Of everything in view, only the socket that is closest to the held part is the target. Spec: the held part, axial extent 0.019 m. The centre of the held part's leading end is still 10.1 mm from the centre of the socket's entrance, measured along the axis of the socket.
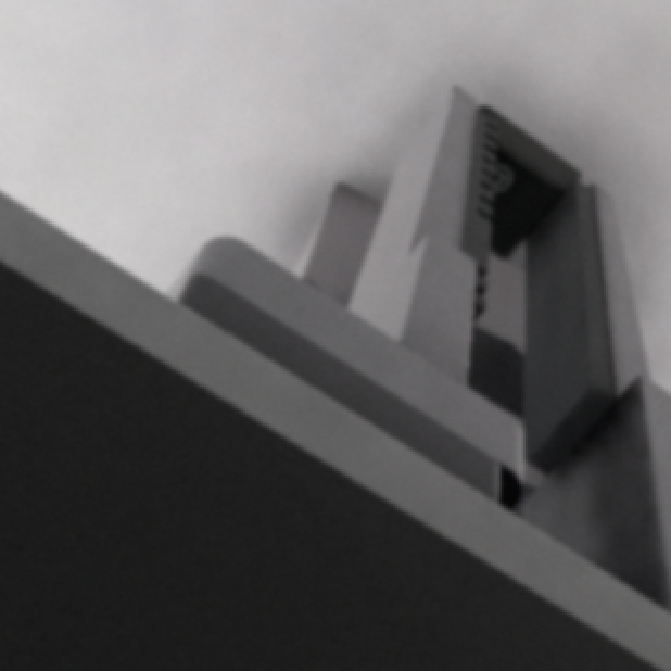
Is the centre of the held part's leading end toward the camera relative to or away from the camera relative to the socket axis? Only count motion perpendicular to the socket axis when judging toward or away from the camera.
Away

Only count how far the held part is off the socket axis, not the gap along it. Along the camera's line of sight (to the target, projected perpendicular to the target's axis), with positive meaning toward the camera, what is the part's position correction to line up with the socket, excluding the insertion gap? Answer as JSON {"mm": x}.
{"mm": 9.3}

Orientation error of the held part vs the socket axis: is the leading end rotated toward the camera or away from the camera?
Away
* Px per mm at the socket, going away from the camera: 3.6
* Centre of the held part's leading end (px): [455, 233]
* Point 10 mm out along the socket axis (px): [522, 309]
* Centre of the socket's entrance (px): [487, 365]
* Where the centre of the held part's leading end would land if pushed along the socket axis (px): [423, 287]
